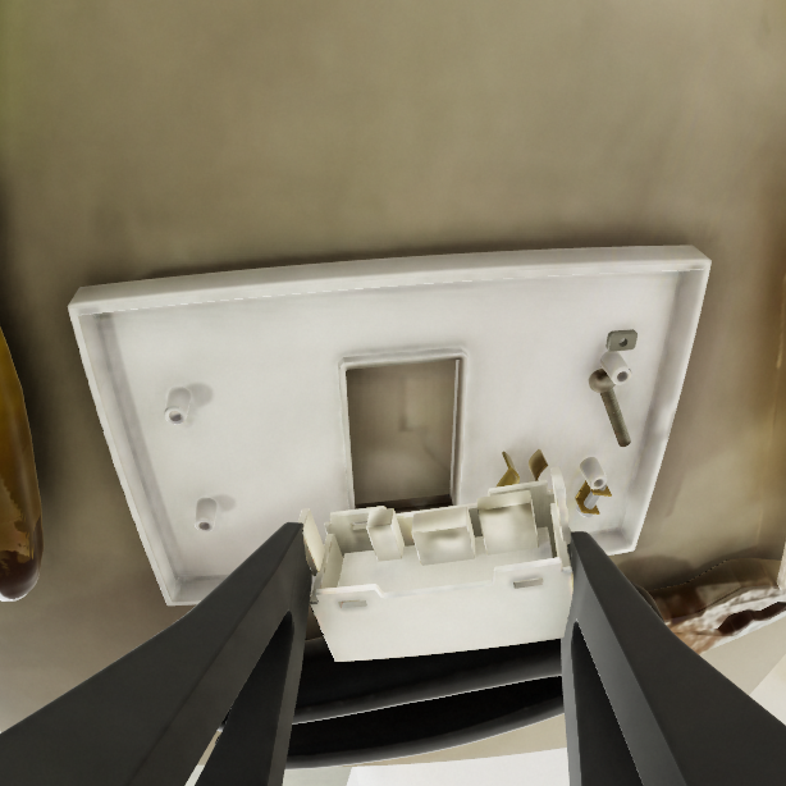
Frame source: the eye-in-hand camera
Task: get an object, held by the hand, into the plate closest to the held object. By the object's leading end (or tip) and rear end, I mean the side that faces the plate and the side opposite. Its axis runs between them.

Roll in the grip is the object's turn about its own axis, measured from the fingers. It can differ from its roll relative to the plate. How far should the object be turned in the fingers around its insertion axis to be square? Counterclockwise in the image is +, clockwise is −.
-12°

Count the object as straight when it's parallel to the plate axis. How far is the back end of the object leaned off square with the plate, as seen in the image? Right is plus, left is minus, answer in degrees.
-11°

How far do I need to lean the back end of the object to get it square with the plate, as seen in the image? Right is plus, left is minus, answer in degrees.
11°

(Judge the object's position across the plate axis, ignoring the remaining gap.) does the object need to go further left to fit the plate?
yes

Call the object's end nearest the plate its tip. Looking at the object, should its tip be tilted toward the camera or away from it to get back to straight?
toward

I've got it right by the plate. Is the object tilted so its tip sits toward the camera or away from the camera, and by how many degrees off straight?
Tip away from the camera, 11°
